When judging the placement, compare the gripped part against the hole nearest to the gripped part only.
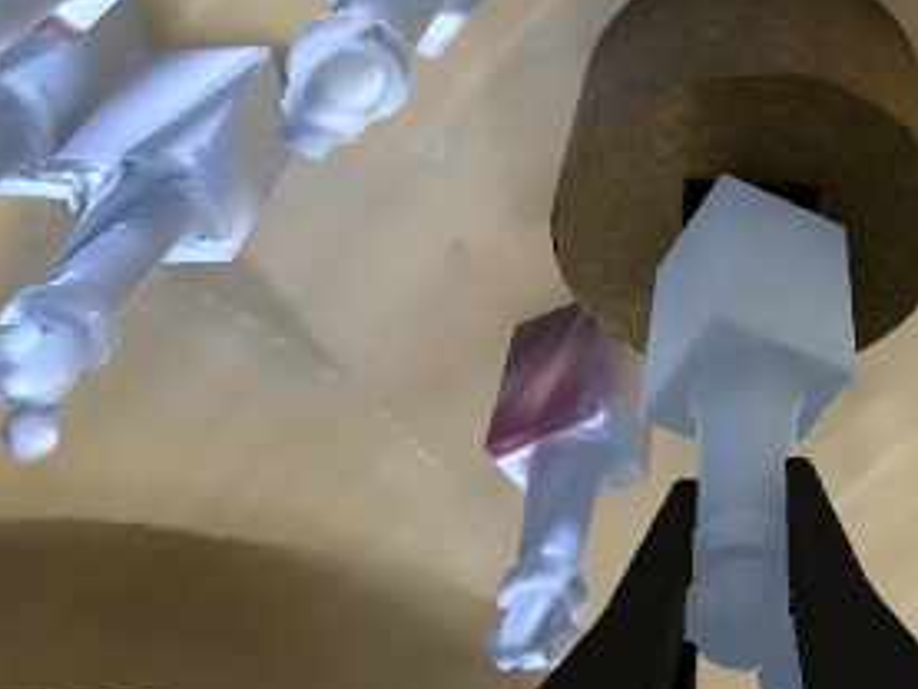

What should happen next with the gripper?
Twist the gripped part 25° counterclockwise, as seen from its rear end. Move the gripped part 0.15 cm toward the camera. Then guide it straight in.

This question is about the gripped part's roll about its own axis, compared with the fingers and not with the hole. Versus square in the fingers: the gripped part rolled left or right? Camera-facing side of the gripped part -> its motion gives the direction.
right

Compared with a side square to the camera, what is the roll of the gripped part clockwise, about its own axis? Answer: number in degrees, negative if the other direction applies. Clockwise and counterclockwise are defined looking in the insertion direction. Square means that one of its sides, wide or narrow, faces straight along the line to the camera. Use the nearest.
28
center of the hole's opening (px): [752, 238]
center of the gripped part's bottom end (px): [751, 247]
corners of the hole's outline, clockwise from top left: [684, 176], [832, 185], [816, 296], [676, 288]
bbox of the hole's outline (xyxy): [676, 176, 832, 296]
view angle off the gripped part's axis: 41°

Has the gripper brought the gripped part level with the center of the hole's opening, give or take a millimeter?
yes
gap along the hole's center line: 0.05 cm
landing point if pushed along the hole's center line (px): [751, 245]
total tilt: 1°
